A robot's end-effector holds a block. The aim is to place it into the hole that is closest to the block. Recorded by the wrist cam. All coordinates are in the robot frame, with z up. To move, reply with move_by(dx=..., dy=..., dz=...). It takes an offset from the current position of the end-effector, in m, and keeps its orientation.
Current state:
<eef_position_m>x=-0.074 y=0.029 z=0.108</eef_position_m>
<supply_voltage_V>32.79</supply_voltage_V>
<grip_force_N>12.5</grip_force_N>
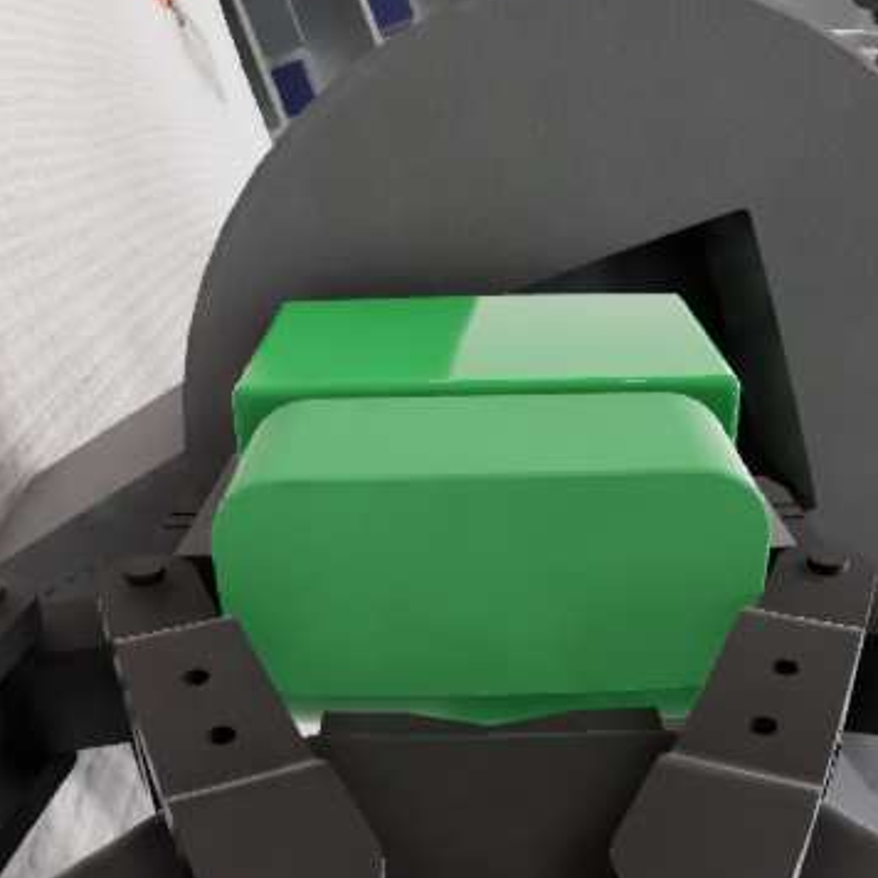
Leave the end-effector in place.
move_by(dx=0.000, dy=0.000, dz=0.000)
